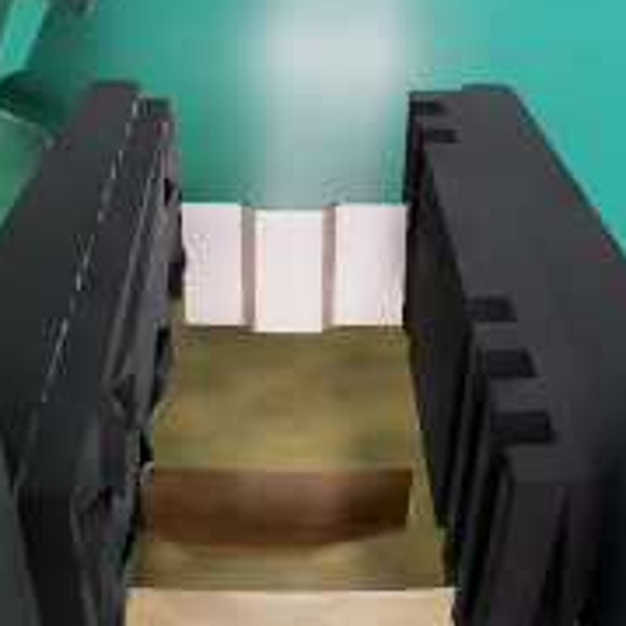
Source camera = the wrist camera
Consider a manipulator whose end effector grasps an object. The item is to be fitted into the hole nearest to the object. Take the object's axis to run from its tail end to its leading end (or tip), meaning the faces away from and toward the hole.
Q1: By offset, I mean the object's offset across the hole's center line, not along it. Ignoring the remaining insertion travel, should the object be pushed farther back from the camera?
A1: No.
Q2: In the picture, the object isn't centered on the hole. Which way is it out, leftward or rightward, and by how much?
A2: Rightward, 2.6 mm
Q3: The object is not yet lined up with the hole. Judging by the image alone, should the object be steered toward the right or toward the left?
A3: Toward the left
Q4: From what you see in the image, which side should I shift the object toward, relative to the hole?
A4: The left
